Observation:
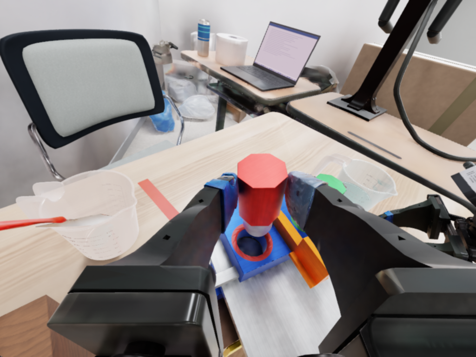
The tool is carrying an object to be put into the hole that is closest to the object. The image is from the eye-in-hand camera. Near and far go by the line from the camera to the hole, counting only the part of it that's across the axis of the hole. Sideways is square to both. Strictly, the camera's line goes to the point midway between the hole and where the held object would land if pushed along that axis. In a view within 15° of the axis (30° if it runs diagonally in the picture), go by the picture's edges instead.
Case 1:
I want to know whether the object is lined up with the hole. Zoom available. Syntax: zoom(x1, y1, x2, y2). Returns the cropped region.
zoom(150, 140, 320, 310)
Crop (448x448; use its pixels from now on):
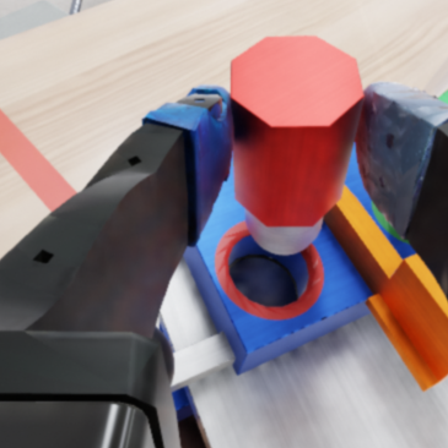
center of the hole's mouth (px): x=269, y=265
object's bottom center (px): x=282, y=224
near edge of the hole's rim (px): x=254, y=302
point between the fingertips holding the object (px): x=290, y=88
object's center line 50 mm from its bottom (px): x=291, y=117
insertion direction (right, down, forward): [-0.16, 0.73, 0.67]
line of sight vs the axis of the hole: 32°
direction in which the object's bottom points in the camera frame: [0.03, 0.68, 0.74]
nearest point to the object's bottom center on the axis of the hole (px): x=273, y=255
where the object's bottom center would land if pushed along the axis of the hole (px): x=278, y=234
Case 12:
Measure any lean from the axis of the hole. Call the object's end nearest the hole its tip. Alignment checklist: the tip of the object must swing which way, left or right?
left
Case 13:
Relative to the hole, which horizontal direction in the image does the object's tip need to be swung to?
Left
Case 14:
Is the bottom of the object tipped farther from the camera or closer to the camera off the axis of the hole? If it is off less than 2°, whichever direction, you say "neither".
farther
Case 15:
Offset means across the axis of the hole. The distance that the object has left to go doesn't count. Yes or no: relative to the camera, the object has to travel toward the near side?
Yes
